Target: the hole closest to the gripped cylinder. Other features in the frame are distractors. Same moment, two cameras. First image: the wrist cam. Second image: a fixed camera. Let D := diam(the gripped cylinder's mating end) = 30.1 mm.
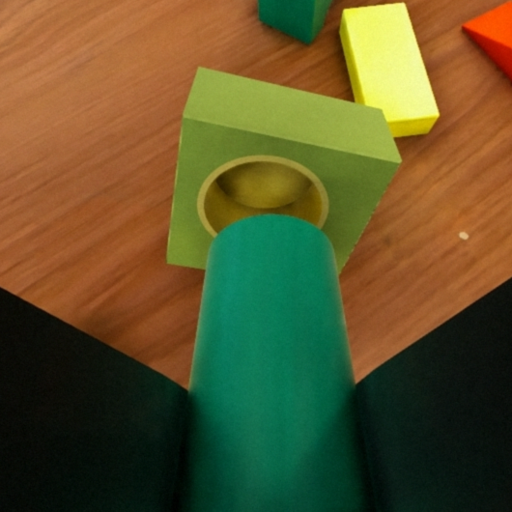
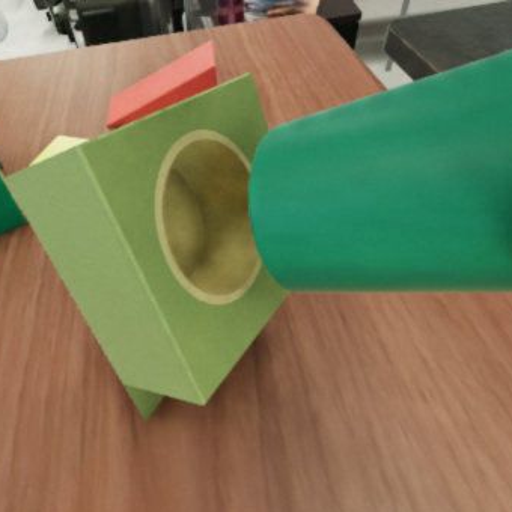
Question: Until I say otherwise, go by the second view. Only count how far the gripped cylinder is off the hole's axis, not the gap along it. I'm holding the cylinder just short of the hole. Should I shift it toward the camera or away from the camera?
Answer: I should shift it toward the camera.
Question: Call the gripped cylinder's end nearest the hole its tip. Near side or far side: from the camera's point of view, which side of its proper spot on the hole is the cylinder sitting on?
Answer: Far side
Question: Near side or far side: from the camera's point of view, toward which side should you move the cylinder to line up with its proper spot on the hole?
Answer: Near side
